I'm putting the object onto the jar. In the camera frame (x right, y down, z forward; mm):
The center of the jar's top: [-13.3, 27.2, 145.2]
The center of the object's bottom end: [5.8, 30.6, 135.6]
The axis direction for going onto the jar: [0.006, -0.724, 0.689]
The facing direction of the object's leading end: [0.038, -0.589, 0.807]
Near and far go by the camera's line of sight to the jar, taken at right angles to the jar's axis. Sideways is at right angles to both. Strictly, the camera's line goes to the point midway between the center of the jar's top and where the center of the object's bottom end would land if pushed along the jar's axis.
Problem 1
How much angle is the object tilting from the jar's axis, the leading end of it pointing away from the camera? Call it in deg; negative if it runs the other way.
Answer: +10.2
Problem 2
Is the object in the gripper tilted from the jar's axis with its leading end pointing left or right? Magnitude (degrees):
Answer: Right, 2.2 deg
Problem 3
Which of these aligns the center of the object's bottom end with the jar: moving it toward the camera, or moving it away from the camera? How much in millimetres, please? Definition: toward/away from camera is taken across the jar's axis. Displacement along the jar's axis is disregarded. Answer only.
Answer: Away, 5.3 mm
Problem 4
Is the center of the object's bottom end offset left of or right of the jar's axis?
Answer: Right
